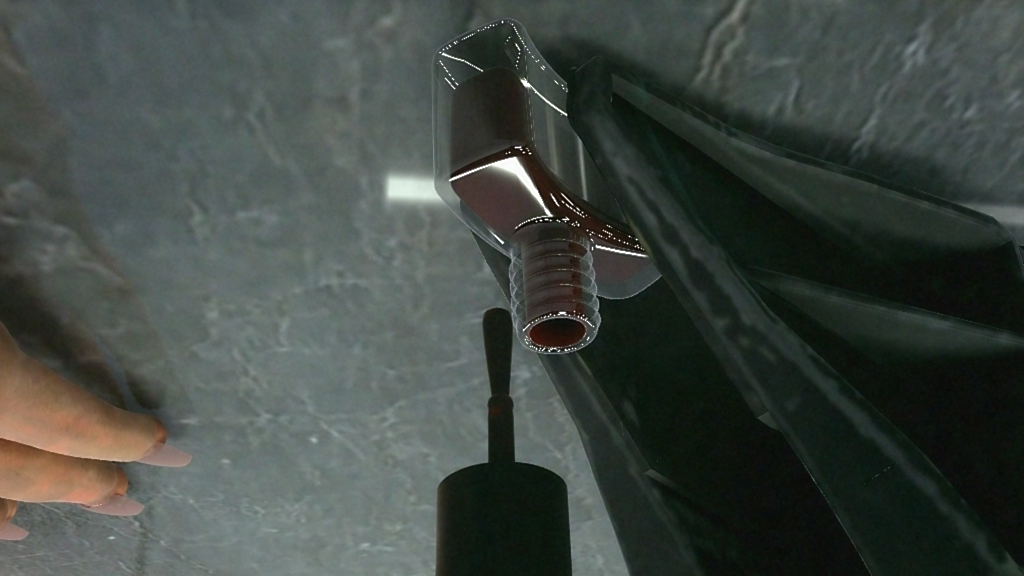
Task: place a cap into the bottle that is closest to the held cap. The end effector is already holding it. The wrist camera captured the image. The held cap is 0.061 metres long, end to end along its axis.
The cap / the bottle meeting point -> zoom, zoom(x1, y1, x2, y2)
zoom(360, 200, 700, 540)
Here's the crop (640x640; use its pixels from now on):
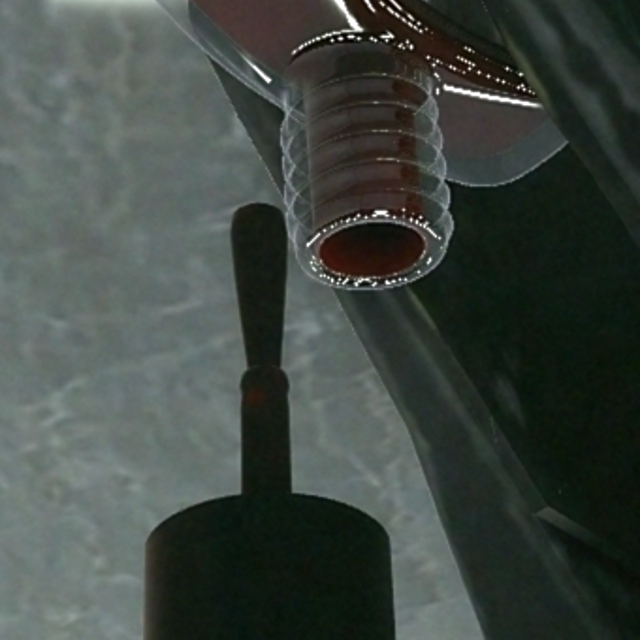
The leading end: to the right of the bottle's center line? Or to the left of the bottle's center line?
Left
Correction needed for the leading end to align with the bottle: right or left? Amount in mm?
7.8 mm right
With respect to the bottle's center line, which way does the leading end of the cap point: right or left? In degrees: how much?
0 deg
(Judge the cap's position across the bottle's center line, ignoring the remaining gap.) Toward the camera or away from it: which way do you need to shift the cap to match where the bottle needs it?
Away
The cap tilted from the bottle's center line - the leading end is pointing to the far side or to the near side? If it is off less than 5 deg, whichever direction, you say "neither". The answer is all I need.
neither
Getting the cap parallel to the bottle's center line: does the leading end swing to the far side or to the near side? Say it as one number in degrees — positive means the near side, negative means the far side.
2
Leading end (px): (258, 212)
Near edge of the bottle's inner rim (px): (371, 223)
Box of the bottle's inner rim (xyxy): [320, 223, 423, 277]
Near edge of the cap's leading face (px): (256, 195)
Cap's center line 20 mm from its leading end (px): (263, 475)
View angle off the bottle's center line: 59 deg
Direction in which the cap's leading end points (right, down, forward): [-0.02, -0.81, 0.59]
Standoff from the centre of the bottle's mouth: 0.4 mm
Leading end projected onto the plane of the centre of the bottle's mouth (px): (258, 207)
